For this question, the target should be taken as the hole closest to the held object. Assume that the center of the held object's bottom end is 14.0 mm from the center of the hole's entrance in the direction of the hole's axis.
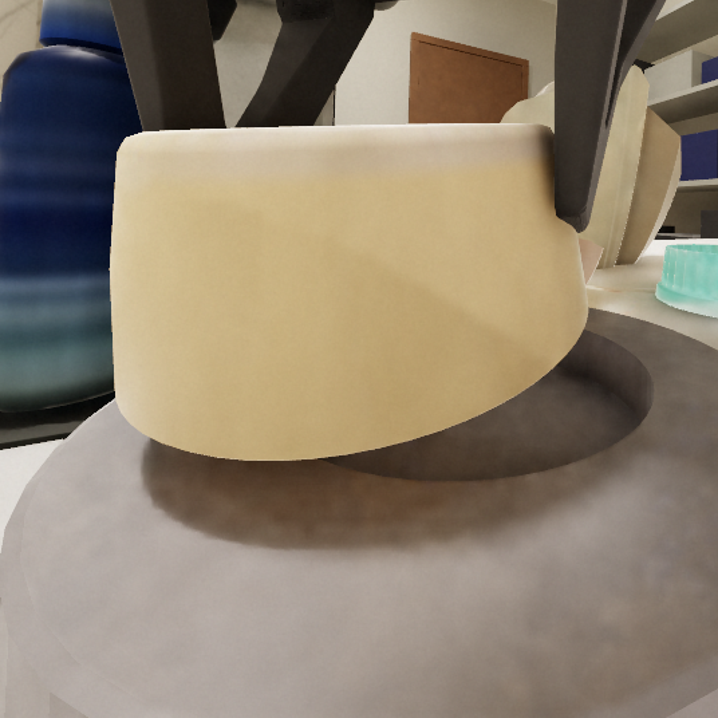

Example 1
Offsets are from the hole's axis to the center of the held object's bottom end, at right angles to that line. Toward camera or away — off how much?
7.9 mm toward the camera.
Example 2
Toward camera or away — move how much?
7.9 mm away from the camera.
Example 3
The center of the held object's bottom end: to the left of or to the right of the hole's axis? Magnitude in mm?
14.4 mm left
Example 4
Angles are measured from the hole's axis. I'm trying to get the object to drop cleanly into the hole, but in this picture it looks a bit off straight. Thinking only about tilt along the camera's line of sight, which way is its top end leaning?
Toward the camera
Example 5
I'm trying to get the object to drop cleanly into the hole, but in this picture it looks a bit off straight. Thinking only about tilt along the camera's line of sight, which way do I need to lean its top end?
Away from the camera
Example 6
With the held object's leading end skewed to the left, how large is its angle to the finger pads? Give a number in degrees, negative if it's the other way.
0
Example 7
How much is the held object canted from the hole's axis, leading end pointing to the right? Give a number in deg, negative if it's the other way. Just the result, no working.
5
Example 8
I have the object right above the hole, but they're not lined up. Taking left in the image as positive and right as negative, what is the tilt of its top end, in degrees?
5°
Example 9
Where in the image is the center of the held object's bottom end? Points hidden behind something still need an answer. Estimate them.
[390, 298]
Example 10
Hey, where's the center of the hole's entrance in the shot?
[470, 359]
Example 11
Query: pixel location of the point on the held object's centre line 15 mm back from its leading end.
[382, 212]
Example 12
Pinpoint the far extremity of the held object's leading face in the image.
[404, 243]
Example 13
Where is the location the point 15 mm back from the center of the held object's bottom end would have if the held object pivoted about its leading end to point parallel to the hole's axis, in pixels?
[393, 210]
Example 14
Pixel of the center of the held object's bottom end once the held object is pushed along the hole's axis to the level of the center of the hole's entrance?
[388, 382]
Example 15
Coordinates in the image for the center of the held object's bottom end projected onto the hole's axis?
[471, 287]
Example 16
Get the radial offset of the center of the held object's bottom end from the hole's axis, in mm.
16.4
